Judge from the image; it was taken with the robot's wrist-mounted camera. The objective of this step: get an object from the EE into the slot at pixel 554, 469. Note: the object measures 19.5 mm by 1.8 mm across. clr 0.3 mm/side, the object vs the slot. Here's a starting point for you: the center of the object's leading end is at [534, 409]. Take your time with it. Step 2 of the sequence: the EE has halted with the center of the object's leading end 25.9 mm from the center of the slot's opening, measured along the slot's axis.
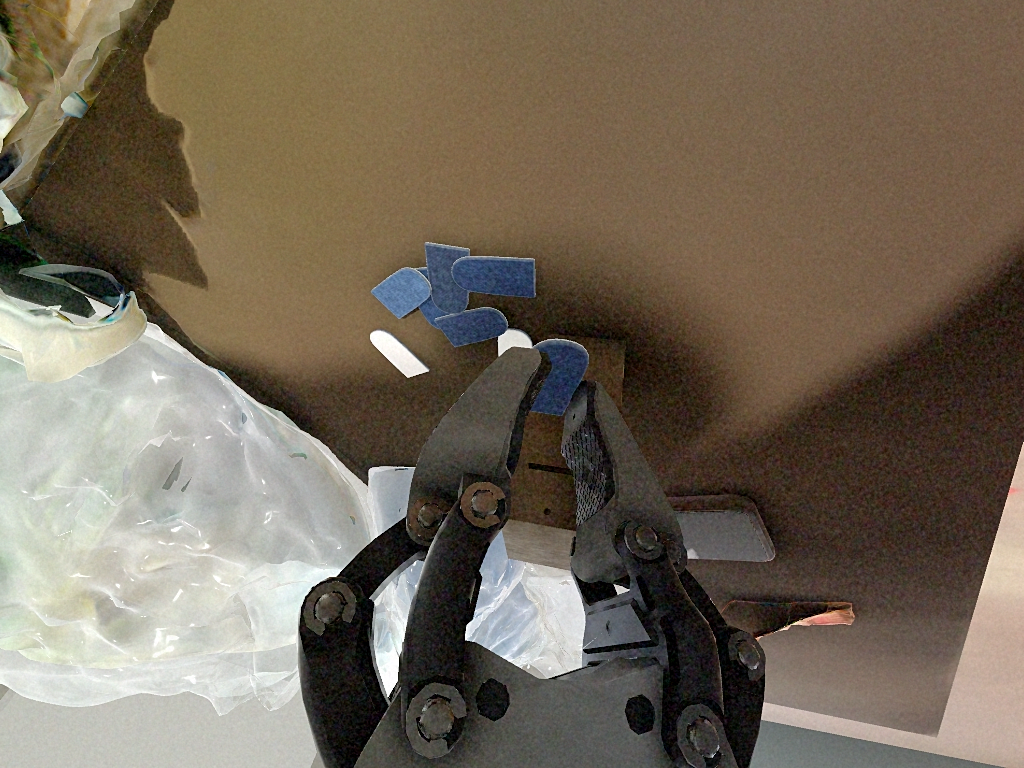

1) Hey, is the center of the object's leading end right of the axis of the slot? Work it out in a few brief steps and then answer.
Leading end at [534, 409], slot at [554, 469]
Gap along the axis ≈ 25.9 mm
Pushed straight in, it lands at [536, 450]
Its miss has a component of 17.6 px left
Scale that way ≈ 2.66 px/mm
Offset = 17.6 / 2.66 = 6.6 mm
Answer: No
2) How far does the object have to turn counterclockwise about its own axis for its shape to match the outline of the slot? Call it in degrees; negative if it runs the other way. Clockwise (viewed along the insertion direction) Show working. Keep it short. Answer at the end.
Across its leading end, its midline runs from [506, 405] to [562, 414]
Matched to the slot, that would run from [507, 401] to [561, 418]
So it's rolled about 9° counterclockwise
Answer: -9
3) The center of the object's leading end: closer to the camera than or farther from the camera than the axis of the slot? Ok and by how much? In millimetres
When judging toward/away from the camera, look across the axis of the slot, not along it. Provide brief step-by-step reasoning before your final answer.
Leading end at [534, 409], slot at [554, 469]
Gap along the axis ≈ 25.9 mm
Pushed straight in, it lands at [536, 450]
Its miss has a component of 19.4 px farther from the camera
Scale that way ≈ 2.32 px/mm
Offset = 19.4 / 2.32 = 8.4 mm
Answer: Farther, 8.4 mm
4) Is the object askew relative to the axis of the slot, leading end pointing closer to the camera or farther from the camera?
Farther
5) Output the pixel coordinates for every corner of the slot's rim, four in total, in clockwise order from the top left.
[528, 462], [582, 470], [581, 476], [527, 468]
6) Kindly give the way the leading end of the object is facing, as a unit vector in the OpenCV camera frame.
[-0.19, 0.55, 0.81]
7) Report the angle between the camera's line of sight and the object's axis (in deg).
33°
